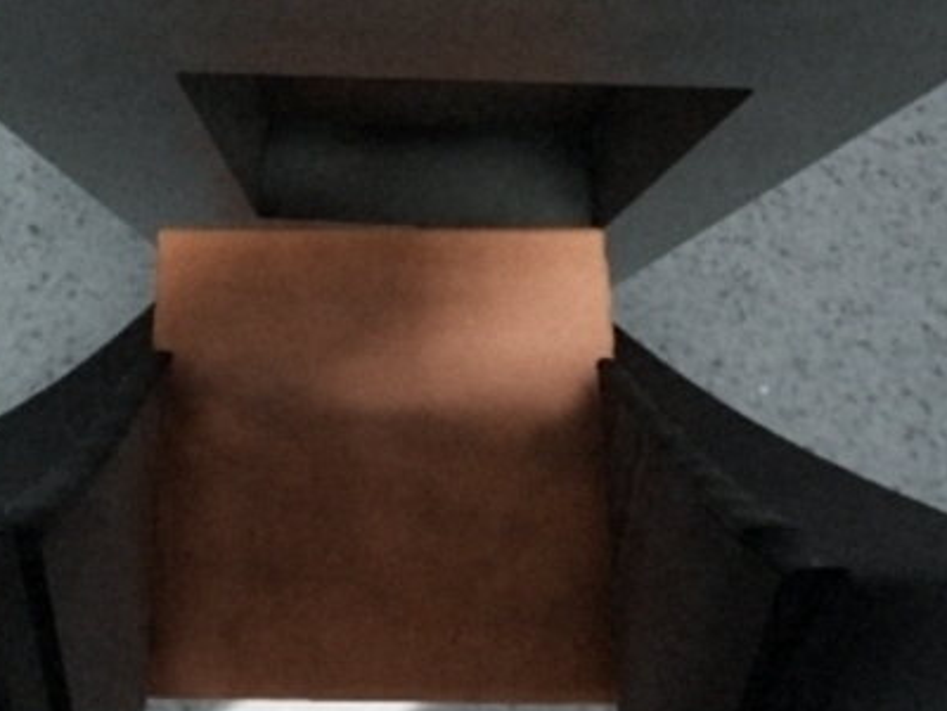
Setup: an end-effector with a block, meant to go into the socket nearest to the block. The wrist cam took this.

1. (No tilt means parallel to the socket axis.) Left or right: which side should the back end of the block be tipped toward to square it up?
Left
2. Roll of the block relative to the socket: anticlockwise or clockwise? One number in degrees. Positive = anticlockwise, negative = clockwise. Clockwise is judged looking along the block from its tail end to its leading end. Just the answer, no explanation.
-4
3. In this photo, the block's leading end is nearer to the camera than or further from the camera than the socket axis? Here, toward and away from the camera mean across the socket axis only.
further
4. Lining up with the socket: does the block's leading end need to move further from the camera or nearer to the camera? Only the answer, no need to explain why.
nearer
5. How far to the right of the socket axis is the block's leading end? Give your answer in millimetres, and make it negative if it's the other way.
-10.2
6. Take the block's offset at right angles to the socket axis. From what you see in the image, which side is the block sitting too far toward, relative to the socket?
The left
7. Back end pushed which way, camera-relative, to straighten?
Toward the camera.
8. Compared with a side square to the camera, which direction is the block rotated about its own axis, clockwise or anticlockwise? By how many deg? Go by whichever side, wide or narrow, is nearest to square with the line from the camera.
3 degrees clockwise
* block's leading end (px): (368,251)
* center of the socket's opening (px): (433,172)
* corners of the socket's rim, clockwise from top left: (172,71), (758,88), (595,235), (257,218)
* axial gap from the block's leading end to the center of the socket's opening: 7.8 mm
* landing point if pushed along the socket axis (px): (370,209)
